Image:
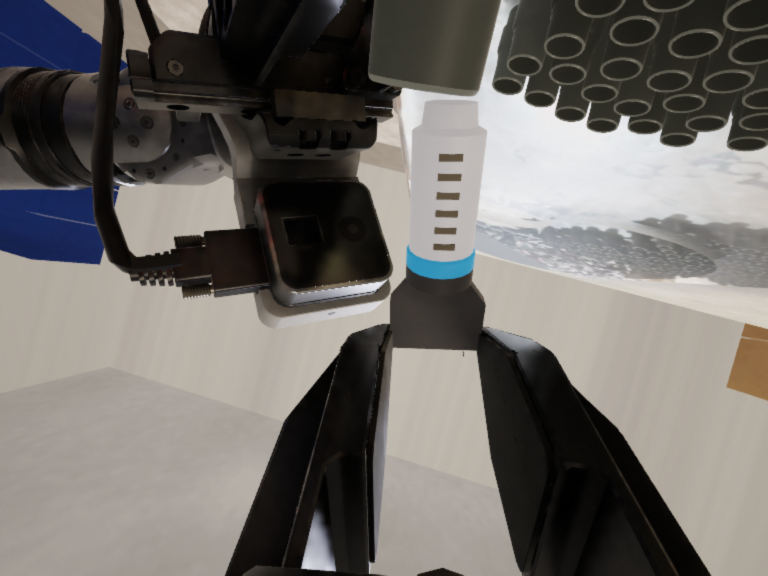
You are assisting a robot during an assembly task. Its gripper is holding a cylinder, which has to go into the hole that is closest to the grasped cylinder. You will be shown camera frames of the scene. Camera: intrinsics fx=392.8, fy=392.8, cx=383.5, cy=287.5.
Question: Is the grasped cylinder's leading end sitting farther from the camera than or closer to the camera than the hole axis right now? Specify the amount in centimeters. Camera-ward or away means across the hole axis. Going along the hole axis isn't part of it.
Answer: Unclear from this view: probably between 0.80 cm closer and 0.30 cm farther. A closer look or another angle would help.
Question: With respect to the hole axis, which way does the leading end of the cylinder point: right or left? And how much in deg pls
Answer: 8° left
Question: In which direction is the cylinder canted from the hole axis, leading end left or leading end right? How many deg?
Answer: 8° left
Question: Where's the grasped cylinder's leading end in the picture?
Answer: (451, 102)
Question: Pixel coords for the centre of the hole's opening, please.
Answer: (422, 86)
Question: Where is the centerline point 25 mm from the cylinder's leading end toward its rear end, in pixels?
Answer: (442, 226)
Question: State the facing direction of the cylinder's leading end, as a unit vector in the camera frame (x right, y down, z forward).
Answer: [-0.01, -0.86, -0.51]
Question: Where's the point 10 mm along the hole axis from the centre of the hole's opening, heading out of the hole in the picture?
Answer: (413, 141)
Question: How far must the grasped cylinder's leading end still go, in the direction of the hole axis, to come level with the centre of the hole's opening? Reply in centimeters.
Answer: 0.18 cm
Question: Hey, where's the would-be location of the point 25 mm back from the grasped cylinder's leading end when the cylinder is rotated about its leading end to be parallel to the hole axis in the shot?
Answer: (427, 225)
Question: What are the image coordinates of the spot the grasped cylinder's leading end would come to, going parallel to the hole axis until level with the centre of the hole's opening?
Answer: (453, 91)
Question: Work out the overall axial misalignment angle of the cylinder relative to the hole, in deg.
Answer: 8
